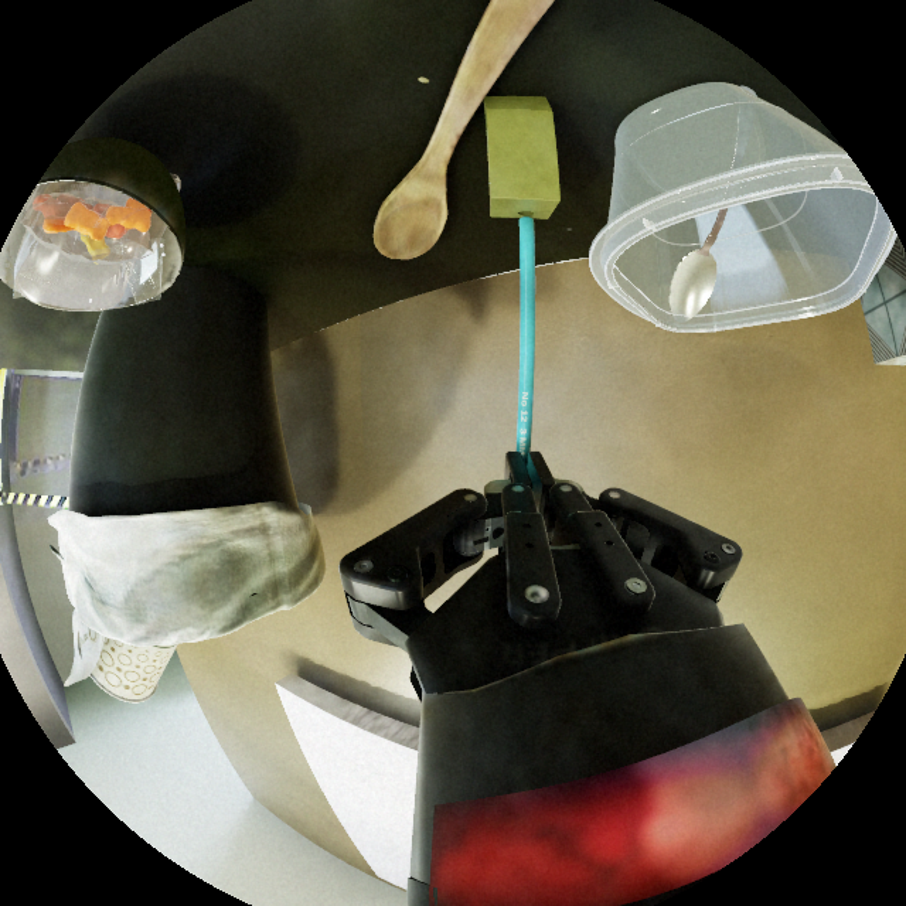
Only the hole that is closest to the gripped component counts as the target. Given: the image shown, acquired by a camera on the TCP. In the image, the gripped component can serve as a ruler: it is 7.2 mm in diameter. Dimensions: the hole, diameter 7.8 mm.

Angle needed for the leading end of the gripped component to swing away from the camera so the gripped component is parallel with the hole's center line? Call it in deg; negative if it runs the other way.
-9
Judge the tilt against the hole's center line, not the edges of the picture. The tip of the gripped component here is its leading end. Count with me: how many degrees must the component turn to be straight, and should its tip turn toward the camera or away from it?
9 degrees, toward the camera.
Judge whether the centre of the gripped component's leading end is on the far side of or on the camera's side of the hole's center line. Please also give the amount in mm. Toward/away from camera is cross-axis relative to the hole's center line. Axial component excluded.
Unclear from this view: somewhere between 6.0 mm to the camera's side and 5.0 mm to the far side. A closer look or another angle would help.
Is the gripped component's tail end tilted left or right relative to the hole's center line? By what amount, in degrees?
0°
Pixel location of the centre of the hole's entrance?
(525, 213)
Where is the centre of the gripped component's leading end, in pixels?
(526, 218)
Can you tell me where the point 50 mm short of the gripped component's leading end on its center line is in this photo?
(527, 313)
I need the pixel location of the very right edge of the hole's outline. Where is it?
(534, 213)
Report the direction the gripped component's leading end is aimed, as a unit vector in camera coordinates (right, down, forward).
[0.01, -0.97, -0.25]
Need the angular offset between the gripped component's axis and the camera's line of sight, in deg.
65°
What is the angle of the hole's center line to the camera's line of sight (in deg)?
73°
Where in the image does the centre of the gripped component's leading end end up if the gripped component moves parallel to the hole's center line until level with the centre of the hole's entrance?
(526, 214)
